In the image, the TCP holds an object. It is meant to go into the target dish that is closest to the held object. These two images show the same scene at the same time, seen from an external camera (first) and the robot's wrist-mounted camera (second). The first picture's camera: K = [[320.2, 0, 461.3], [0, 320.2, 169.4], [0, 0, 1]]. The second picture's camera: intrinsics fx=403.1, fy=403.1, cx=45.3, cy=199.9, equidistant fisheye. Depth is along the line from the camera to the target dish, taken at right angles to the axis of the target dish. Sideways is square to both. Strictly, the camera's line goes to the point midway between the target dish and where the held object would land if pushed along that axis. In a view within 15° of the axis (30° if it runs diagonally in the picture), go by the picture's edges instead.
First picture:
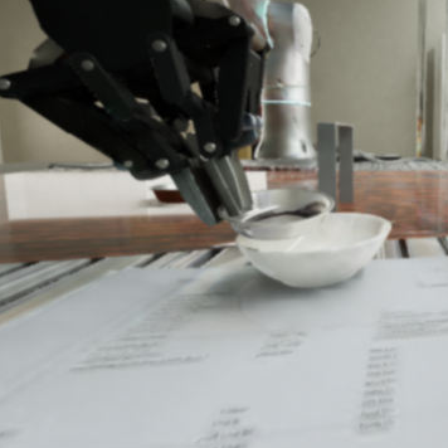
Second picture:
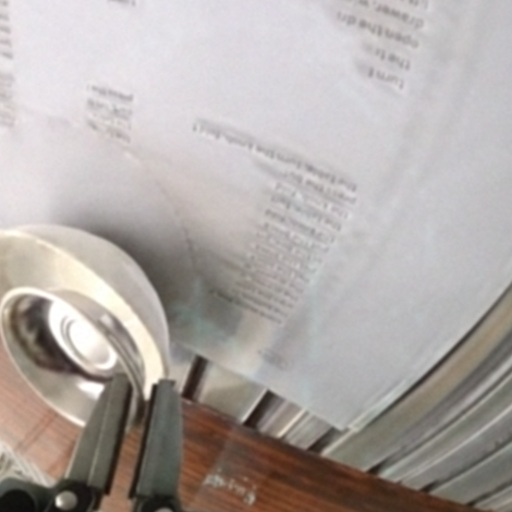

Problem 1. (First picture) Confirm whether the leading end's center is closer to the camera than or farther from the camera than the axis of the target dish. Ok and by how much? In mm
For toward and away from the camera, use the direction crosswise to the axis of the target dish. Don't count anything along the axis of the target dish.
10.8 mm closer
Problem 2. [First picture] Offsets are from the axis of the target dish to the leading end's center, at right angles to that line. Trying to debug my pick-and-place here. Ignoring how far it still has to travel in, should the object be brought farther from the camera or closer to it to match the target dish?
Farther
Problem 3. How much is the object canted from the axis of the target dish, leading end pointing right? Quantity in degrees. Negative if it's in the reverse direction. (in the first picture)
-1
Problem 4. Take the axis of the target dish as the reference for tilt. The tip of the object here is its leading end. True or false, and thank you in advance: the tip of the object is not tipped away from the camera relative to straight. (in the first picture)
False
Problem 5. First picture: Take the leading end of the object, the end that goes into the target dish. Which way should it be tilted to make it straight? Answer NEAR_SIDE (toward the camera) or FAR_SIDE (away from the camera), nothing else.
NEAR_SIDE
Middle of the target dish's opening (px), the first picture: [320, 229]
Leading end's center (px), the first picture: [281, 225]
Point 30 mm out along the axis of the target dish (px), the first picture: [319, 188]
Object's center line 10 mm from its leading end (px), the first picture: [280, 211]
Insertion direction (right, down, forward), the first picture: [-0.03, 0.99, 0.10]
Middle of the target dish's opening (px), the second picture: [60, 326]
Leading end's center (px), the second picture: [90, 343]
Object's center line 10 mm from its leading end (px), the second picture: [72, 359]
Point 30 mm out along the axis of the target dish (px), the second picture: [13, 375]
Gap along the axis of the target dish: 7.7 mm
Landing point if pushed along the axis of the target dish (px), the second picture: [102, 328]
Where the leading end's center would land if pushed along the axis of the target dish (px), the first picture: [281, 237]
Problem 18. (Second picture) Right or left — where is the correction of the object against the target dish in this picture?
Left
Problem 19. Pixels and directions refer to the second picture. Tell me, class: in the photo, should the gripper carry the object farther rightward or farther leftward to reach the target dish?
It should carry it farther leftward.
